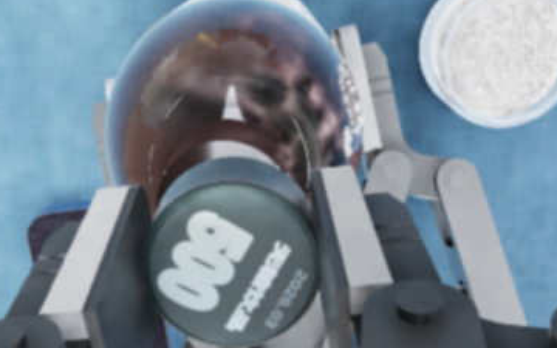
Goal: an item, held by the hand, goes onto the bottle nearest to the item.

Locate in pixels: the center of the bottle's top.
(224, 206)
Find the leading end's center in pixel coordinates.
(235, 234)
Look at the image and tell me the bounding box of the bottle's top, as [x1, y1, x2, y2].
[156, 140, 292, 268]
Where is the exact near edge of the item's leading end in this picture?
(246, 156)
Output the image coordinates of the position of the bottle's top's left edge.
(156, 197)
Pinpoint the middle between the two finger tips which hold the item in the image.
(232, 247)
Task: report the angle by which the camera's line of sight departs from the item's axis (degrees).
21°
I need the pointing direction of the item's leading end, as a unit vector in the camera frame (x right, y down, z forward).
[-0.02, -0.35, 0.94]
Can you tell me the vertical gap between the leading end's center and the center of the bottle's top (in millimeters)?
4.3 mm
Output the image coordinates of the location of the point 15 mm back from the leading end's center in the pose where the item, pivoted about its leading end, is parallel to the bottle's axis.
(231, 270)
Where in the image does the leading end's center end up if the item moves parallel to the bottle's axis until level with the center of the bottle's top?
(236, 225)
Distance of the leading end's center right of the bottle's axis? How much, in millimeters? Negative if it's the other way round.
2.6
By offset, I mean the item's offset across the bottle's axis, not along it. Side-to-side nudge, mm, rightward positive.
-2.6 mm
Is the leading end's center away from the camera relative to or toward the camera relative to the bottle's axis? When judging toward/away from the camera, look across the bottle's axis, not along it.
away
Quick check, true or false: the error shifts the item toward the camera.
False
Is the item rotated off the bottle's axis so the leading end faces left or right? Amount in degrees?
0°
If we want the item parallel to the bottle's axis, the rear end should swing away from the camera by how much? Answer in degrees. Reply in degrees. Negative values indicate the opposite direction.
0
